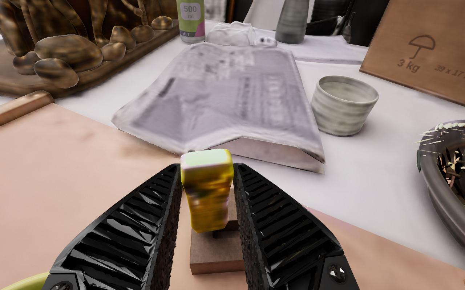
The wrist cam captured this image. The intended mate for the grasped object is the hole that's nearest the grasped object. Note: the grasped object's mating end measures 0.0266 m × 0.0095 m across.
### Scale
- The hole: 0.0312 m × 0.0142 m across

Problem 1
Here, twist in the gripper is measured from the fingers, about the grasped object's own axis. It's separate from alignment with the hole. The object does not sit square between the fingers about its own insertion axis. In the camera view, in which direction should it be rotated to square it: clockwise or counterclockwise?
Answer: Clockwise
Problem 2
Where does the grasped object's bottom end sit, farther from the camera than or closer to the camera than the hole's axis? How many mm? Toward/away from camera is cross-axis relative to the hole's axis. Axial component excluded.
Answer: 1 mm closer
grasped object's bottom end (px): (210, 225)
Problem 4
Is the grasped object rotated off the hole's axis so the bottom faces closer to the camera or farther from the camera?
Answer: farther
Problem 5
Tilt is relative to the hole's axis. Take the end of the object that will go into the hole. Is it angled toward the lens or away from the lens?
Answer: Away from the lens
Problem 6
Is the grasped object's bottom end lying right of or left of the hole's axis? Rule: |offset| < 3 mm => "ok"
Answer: left
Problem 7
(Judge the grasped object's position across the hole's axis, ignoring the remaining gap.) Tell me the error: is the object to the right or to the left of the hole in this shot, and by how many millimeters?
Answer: To the left, 17 millimeters
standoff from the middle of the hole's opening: 8 mm
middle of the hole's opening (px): (231, 228)
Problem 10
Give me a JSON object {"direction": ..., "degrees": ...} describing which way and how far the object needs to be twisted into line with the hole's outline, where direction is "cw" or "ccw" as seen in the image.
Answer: {"direction": "cw", "degrees": 7}
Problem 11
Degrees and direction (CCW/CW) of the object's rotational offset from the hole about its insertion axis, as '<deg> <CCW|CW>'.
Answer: 7 CCW
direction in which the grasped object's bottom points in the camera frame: [-0.07, 0.59, 0.80]
